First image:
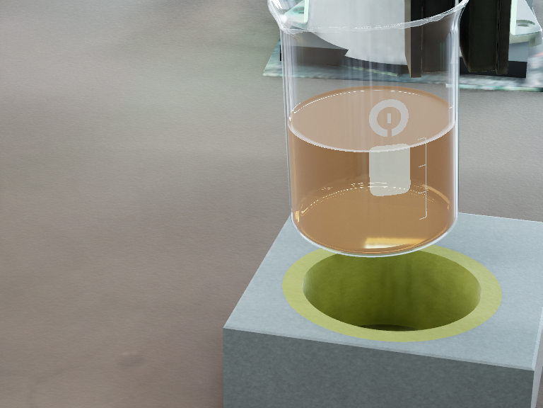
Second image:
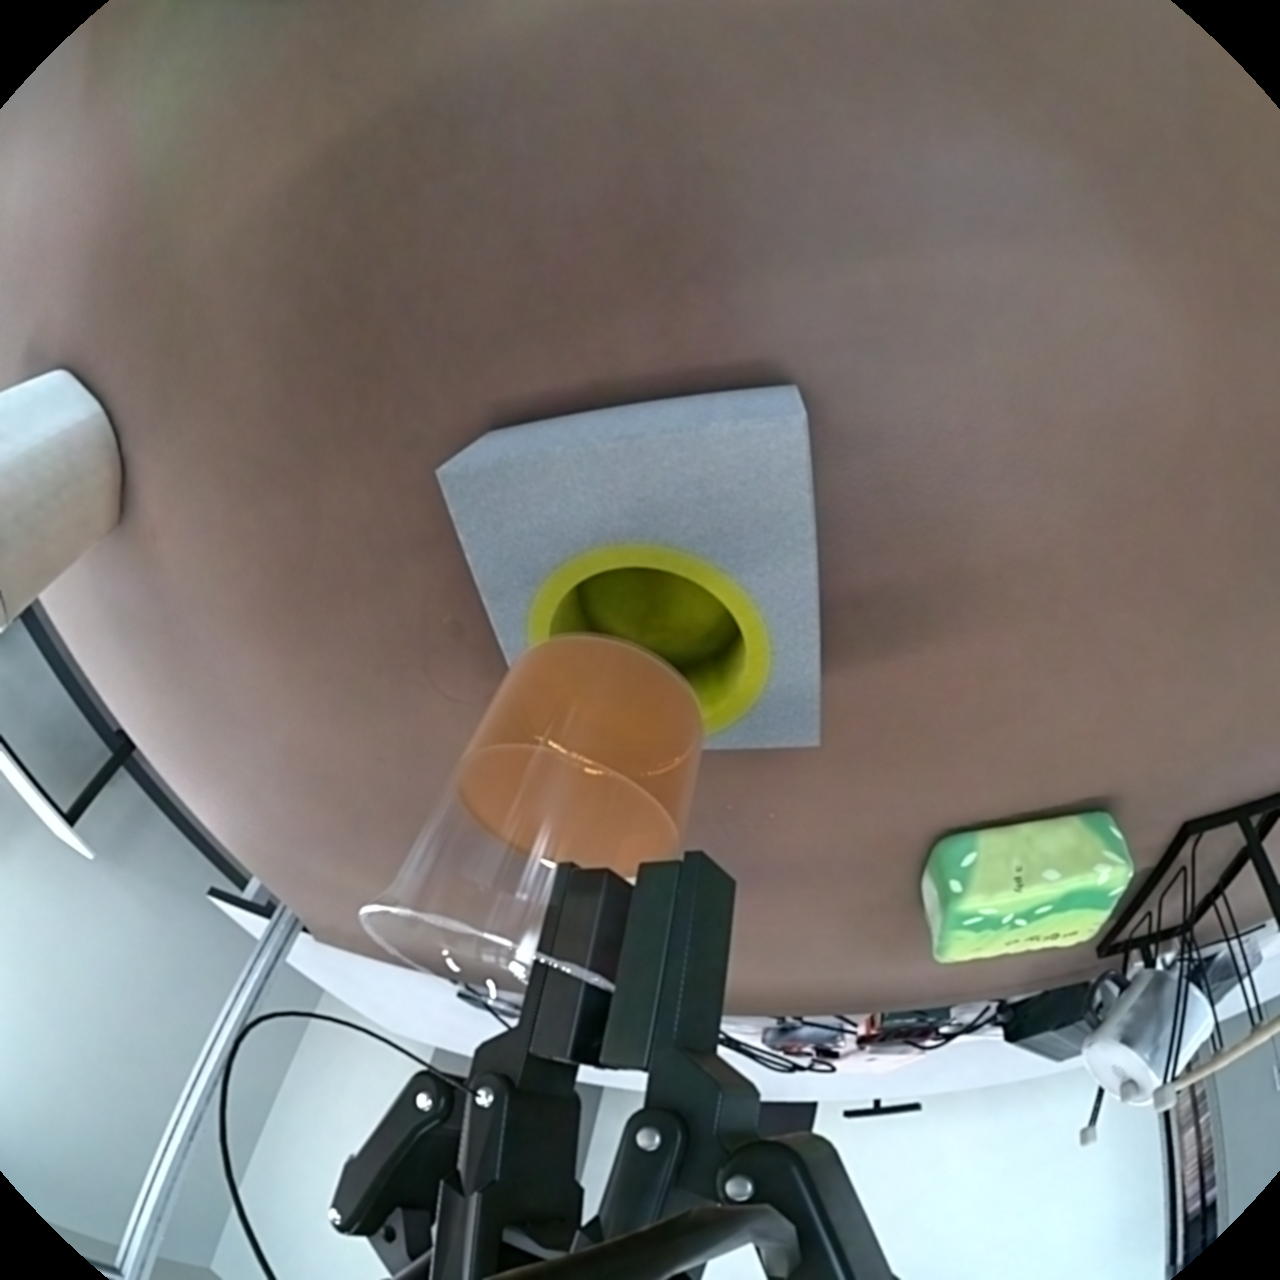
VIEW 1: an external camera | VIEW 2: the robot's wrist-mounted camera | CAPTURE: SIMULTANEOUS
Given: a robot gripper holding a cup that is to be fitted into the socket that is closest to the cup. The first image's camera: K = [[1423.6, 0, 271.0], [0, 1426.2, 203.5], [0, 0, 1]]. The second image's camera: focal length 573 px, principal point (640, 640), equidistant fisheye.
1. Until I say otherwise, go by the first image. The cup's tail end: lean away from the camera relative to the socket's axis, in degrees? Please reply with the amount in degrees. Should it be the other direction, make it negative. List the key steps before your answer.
Leading end at (374, 221)
50 mm back along its center line: (371, 109)
If it were straight, that would be at (379, 108)
The difference has a component of 1.8 px toward the camera
At about 0.89 px/mm, that's 1.8 / 0.89 = 2.0 mm
Its tail end leans asin(2.0 / 50) = 2° that way, so its leading end points away from the camera
Answer: -2
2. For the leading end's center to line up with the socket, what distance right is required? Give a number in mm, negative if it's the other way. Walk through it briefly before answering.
Leading end at (374, 221), socket at (391, 286)
Gap along the axis ≈ 28.9 mm
Pushed straight in, it lands at (371, 283)
Its miss has a component of 19.9 px left
Scale that way ≈ 2.38 px/mm
Offset = 19.9 / 2.38 = 8.4 mm
Answer: 8.4
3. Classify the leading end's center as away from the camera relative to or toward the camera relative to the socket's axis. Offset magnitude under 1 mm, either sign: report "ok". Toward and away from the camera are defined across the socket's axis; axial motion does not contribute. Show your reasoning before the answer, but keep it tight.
The first image: leading end at (374, 221), socket at (391, 286)
The second image: leading end at (605, 706), socket at (645, 655)
Let g be the gap along the axis, d the offset away from the first image's camera, and s the offset to the right in the first image
s ≈ -8.4 mm
In the first image it looks 26.6 mm out along the axis: 0.89 g + 0.46 d = 26.6
In the second image it looks 20.4 mm out along the axis: 0.63 g - 0.65 d - 0.42 s = 20.4
Solving: g = 28.9 mm, d = 2.0 mm
Answer: Away
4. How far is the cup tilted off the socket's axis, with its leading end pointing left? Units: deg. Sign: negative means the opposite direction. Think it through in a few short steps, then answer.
Leading end at (374, 221)
50 mm back along its center line: (371, 109)
If it were straight, that would be at (379, 108)
The difference has a component of 7.6 px left
At about 2.51 px/mm, that's 7.6 / 2.51 = 3.0 mm
Its tail end leans asin(3.0 / 50) = 3° that way, so its leading end points right
Answer: -3
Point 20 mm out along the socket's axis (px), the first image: (393, 244)
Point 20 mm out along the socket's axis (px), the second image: (635, 690)
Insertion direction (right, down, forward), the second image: [0.18, -0.59, 0.79]
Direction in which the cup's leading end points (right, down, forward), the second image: [0.22, -0.63, 0.74]
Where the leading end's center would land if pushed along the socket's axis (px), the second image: (623, 654)
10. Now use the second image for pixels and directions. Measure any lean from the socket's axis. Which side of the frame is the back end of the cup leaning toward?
Left
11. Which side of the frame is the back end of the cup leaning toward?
Left
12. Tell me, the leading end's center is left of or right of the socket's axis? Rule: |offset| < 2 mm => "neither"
Left
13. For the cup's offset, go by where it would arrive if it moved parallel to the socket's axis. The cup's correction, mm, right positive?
8.1 mm
